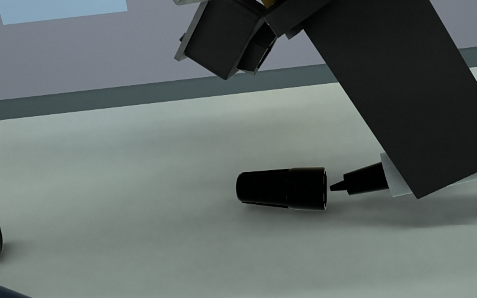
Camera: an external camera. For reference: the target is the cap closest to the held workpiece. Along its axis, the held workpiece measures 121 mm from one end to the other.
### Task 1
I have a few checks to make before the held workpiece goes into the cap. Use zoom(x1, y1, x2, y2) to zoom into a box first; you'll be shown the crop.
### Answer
zoom(310, 140, 410, 240)
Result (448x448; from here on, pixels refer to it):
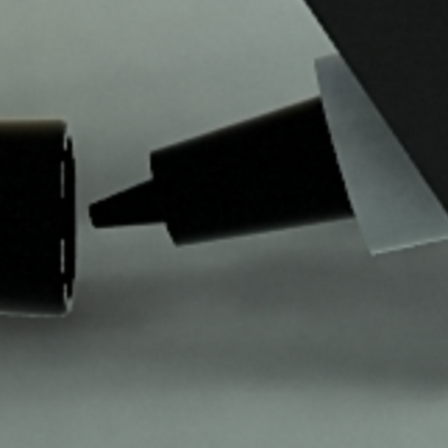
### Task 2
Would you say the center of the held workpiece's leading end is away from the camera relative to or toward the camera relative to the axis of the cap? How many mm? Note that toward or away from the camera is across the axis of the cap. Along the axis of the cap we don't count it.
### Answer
Unclear from this view: probably between 10.0 mm toward and 2.0 mm away. I'd look again from closer, or from another side.
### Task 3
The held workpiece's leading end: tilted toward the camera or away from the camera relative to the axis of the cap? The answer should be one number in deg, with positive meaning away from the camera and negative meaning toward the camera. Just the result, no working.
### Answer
7.1
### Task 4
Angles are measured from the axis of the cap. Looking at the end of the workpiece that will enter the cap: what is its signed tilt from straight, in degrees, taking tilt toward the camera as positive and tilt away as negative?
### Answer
-7.1°
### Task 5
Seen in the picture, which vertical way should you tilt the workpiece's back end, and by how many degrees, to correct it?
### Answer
Down, 14.7°
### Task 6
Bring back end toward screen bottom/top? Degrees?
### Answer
Toward screen bottom, 14.7°
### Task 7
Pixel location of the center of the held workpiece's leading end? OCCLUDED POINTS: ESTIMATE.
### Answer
(92, 217)
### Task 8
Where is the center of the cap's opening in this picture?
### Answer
(69, 217)
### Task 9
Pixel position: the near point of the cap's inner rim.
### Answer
(62, 217)
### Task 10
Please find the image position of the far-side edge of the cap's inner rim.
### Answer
(76, 217)
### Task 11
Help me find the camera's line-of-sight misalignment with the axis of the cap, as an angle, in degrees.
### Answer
85.3 deg
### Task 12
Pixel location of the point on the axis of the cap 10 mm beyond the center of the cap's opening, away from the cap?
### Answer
(196, 219)
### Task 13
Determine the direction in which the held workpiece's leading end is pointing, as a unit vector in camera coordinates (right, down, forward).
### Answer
[-0.89, 0.27, 0.36]
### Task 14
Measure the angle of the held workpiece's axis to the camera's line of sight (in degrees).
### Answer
79.2 deg
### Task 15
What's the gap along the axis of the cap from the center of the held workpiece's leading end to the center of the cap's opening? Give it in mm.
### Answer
1.9 mm
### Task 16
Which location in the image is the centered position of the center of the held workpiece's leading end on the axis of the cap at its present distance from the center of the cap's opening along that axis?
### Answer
(92, 217)
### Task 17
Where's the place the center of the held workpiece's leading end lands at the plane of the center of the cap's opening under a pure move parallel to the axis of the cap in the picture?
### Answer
(68, 216)
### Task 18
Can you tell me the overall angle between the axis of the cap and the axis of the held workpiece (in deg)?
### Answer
16.3 deg
